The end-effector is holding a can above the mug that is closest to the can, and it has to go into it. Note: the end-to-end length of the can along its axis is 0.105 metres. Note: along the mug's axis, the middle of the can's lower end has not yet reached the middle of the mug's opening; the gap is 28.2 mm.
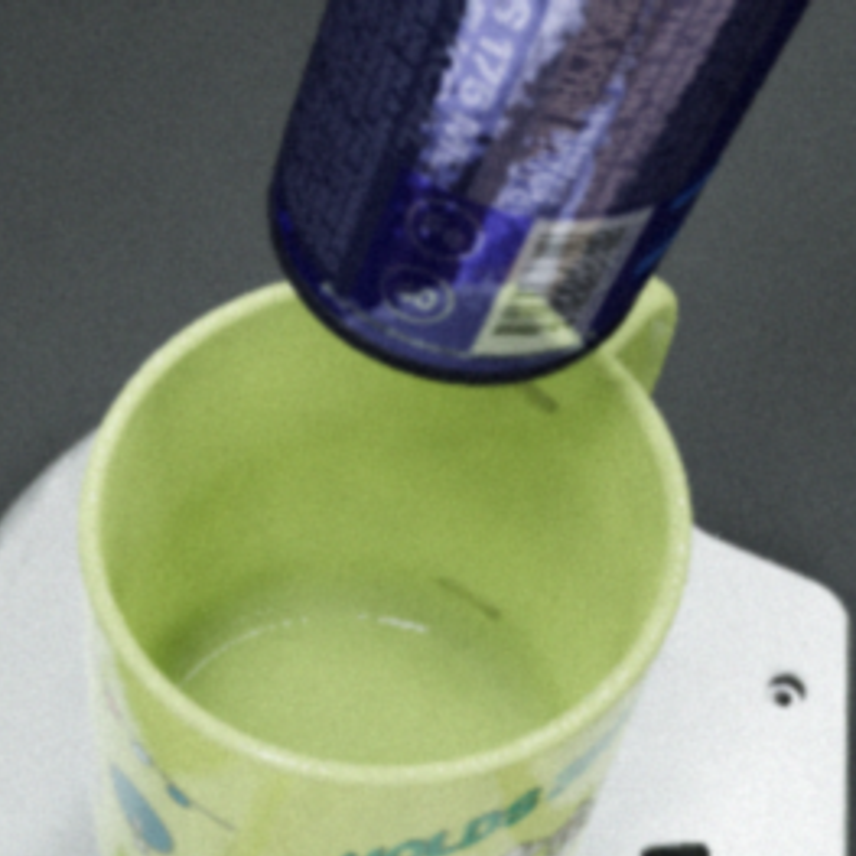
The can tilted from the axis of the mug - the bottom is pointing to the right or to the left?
Left
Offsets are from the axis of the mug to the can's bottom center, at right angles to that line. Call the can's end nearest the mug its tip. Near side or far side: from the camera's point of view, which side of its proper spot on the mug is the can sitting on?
Far side
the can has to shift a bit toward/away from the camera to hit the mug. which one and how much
toward, 28.0 mm
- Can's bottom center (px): (455,227)
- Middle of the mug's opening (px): (380,512)
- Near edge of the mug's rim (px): (337,762)
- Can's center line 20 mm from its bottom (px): (500,126)
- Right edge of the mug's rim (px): (673,550)
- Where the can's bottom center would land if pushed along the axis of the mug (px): (433,352)
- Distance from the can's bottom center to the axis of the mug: 28.2 mm
